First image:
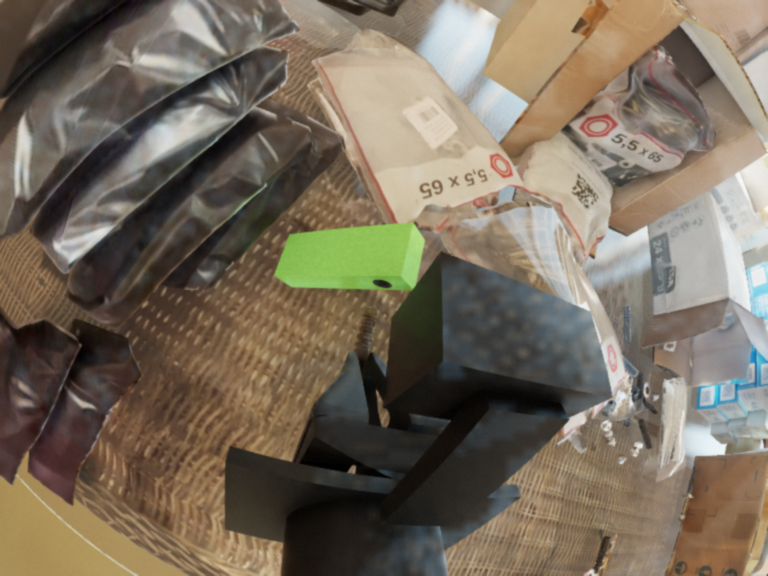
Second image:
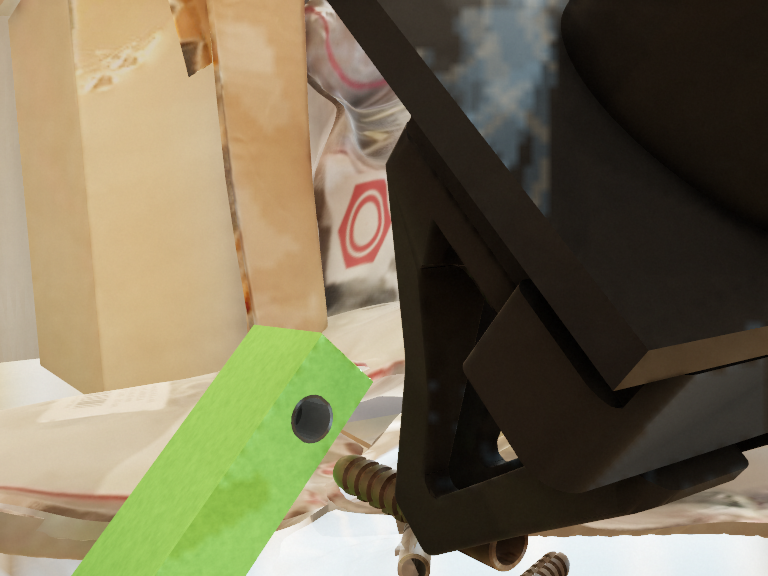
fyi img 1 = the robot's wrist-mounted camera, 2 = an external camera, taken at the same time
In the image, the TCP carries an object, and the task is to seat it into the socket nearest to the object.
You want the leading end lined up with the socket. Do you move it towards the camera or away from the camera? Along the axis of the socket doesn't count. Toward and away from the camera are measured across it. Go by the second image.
Towards
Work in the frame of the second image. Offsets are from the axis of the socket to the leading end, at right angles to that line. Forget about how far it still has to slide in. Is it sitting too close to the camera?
No
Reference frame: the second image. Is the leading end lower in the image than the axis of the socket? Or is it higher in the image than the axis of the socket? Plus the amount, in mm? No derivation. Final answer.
Lower, 9 mm
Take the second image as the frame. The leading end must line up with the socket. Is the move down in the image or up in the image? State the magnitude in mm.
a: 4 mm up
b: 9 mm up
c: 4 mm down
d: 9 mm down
b
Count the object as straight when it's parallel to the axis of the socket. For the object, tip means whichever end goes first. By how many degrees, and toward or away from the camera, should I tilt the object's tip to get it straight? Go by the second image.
3 degrees, away from the camera.
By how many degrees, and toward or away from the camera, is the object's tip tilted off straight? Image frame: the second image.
3 degrees, toward the camera.
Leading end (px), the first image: (371, 309)
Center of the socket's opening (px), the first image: (382, 283)
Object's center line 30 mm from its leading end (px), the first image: (359, 357)
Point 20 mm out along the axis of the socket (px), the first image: (374, 315)
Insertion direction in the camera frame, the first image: [0.22, -0.91, 0.35]
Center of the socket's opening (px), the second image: (312, 419)
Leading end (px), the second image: (345, 470)
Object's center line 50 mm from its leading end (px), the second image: (499, 540)
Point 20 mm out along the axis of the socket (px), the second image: (359, 431)
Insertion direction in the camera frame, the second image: [-0.58, -0.03, 0.82]
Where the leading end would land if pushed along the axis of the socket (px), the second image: (313, 460)
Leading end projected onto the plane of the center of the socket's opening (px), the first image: (376, 288)
